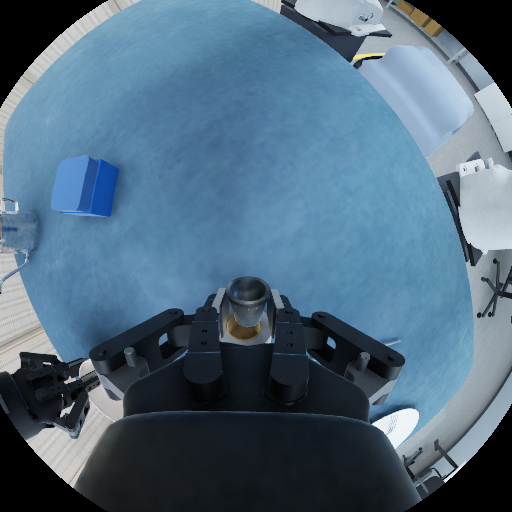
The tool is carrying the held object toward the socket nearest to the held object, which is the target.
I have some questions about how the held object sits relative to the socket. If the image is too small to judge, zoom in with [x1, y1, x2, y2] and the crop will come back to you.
[190, 260, 290, 360]
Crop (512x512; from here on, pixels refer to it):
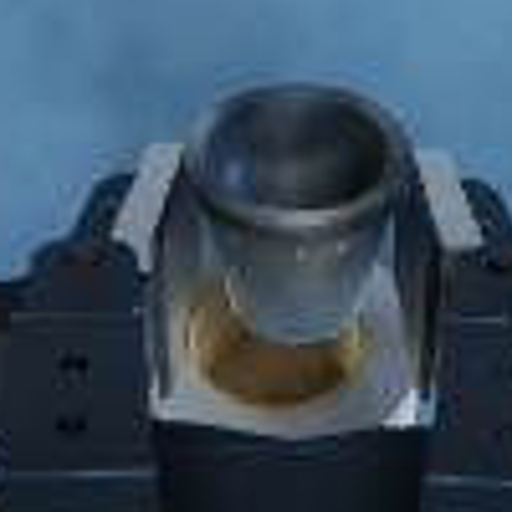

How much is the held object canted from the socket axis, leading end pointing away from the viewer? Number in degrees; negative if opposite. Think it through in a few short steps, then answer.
Leading end at (296, 298)
30 mm back along its center line: (298, 153)
If it were straight, that would be at (299, 163)
The difference has a component of 10.0 px away from the viewer
At about 4.93 px/mm, that's 10.0 / 4.93 = 2.0 mm
Its rear end leans asin(2.0 / 30) = 4° that way, so its leading end points toward the viewer
Answer: -4

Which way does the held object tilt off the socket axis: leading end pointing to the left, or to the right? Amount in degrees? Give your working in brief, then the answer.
Leading end at (296, 298)
30 mm back along its center line: (298, 153)
If it were straight, that would be at (299, 163)
The difference has a component of 0.1 px to the left
At about 7.18 px/mm, that's 0.1 / 7.18 = 0.0 mm
Its rear end leans asin(0.0 / 30) = 0° that way
Answer: 0°
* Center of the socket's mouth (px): (274, 337)
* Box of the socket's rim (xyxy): [189, 274, 358, 407]
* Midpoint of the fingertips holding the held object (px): (297, 223)
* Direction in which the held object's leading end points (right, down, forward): [-0.03, 0.87, 0.50]
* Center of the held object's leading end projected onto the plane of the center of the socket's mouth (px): (296, 338)
